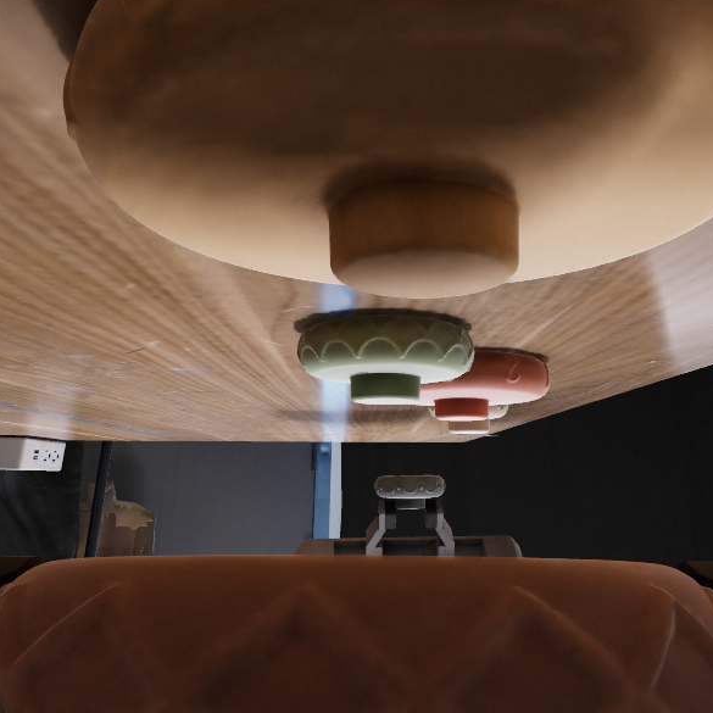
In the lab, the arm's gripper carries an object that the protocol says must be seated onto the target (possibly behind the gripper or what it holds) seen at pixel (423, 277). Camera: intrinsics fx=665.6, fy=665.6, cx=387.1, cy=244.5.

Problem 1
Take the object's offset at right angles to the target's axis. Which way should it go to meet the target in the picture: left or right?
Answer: Right
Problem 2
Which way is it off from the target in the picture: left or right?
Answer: Left
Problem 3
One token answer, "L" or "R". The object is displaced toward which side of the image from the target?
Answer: L
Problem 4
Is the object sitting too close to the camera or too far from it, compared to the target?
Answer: Too close
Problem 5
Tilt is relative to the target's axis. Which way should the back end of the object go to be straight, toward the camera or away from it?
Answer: Away from the camera, by 8°.
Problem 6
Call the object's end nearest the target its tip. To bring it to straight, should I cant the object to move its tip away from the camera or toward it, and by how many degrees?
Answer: Tip toward the camera, 8°
